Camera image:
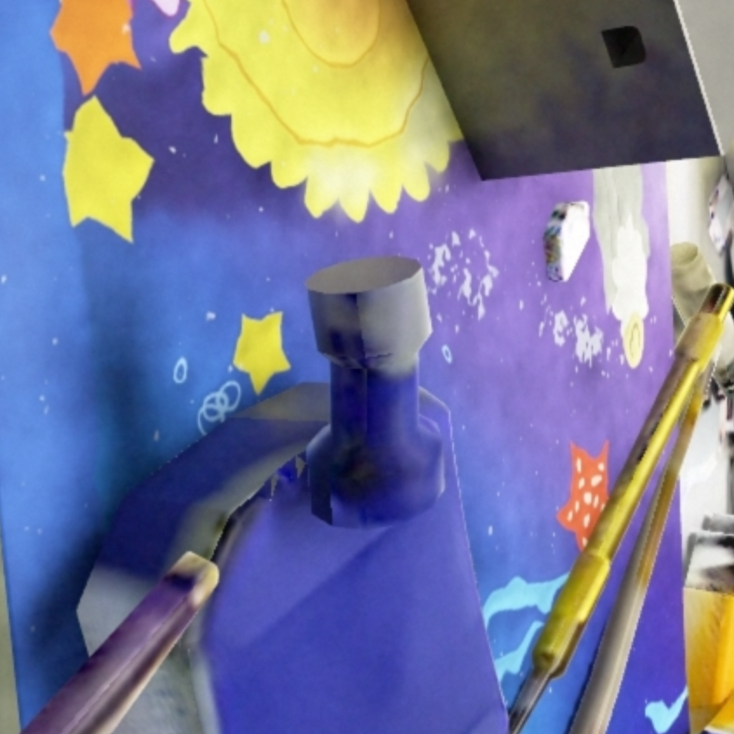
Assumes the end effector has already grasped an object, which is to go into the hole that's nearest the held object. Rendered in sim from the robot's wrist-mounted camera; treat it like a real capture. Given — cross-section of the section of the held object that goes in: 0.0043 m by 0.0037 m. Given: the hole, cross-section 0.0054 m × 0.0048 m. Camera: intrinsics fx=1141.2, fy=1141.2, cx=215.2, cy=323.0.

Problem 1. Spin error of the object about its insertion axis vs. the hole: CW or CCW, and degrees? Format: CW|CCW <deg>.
CW 16
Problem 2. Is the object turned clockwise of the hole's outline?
Yes.
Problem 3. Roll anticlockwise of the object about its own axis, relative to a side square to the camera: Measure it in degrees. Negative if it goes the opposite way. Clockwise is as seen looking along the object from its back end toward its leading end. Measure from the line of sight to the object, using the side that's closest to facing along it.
35
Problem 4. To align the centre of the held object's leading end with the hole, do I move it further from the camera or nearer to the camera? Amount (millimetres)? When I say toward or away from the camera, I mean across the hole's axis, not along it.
5 mm nearer
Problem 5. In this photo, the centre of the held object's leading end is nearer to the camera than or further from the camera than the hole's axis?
Further
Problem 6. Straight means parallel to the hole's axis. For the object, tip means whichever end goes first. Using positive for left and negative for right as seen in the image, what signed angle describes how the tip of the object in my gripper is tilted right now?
-2°
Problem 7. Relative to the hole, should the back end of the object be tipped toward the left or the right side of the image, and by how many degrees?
Toward the right side, 2 degrees
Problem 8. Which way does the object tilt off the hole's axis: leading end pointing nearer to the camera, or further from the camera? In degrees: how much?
3° nearer
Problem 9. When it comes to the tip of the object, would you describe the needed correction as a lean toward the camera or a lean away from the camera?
Away
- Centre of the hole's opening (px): [625, 46]
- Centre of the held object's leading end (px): [208, 563]
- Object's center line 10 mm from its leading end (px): [137, 651]
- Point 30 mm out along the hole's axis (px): [530, 181]
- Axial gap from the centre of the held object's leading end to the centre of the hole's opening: 88 mm
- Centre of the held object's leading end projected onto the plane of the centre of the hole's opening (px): [582, 57]
